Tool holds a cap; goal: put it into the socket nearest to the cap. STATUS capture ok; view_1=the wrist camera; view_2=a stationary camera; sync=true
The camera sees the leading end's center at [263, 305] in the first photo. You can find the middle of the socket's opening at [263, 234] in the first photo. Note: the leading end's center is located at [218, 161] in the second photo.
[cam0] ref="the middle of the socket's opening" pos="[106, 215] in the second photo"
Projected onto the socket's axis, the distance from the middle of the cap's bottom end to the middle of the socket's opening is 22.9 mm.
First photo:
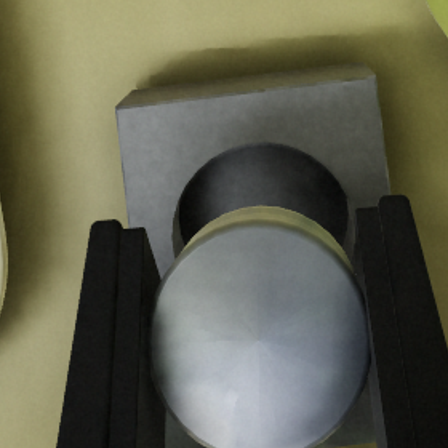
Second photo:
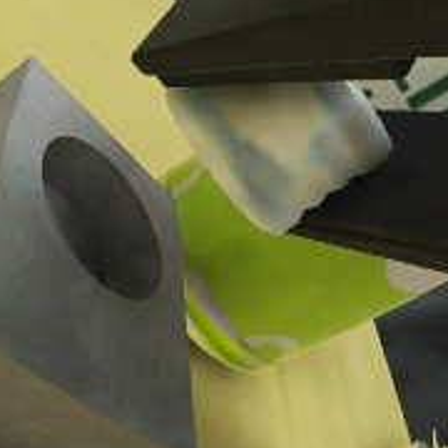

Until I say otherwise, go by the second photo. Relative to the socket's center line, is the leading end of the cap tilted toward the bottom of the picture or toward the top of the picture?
Down
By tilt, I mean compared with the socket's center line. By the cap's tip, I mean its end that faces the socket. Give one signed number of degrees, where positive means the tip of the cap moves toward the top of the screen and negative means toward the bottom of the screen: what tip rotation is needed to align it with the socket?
5
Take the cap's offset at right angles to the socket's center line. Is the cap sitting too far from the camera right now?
No
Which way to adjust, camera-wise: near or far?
Far.
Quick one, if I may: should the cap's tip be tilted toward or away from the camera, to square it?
Away
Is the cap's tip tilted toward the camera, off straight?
Yes.
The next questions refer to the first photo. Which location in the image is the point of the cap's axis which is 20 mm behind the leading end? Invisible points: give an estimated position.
[259, 336]
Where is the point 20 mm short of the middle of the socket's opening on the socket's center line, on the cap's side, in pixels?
[263, 272]
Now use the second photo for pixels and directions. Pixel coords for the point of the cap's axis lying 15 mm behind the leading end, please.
[298, 102]
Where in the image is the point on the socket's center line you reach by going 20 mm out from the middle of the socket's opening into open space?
[202, 157]
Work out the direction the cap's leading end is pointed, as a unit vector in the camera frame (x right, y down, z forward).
[-0.79, 0.58, 0.20]
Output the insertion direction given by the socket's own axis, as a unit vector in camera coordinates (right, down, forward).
[-0.81, 0.49, 0.32]
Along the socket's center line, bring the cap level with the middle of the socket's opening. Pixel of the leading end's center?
[103, 230]
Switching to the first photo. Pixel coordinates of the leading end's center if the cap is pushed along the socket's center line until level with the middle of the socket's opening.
[263, 258]
